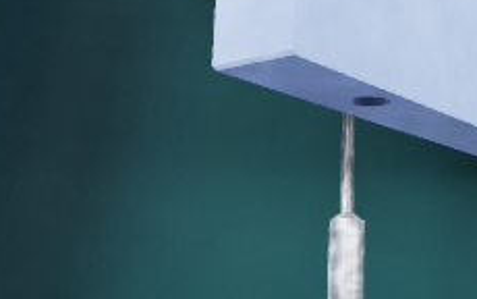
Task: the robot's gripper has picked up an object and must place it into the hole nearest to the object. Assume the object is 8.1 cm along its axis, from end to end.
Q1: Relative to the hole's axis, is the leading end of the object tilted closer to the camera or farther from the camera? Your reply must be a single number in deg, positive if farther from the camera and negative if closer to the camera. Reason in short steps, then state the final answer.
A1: If it were straight, the object would be seen about 77° from end-on
It's seen about 69° from end-on
Its back end leans 77 - 69 = 8° closer to the camera, so its leading end points farther from the camera
So: 8
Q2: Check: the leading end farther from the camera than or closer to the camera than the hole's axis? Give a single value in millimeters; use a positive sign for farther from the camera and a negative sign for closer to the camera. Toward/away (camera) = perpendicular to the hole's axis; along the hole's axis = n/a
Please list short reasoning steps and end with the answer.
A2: Leading end at (348, 112), hole at (369, 101)
Gap along the axis ≈ 3.2 mm
Pushed straight in, it lands at (349, 95)
Its miss has a component of 6.3 px closer to the camera
Scale that way ≈ 1.36 px/mm
Offset = 6.3 / 1.36 = 4.6 mm
So: -4.6
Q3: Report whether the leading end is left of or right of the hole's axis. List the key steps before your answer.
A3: Leading end at (348, 112), hole at (369, 101)
Gap along the axis ≈ 3.2 mm
Pushed straight in, it lands at (349, 95)
Its miss has a component of 20.5 px left
Scale that way ≈ 5.66 px/mm
Offset = 20.5 / 5.66 = 3.6 mm
So: Left
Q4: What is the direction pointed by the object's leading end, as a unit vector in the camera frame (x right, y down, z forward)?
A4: [0.02, -0.94, 0.34]
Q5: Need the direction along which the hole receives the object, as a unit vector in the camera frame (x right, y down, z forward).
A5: [0.02, -0.98, 0.21]
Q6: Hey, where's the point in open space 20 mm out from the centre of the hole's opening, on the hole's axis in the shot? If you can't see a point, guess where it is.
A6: (368, 213)
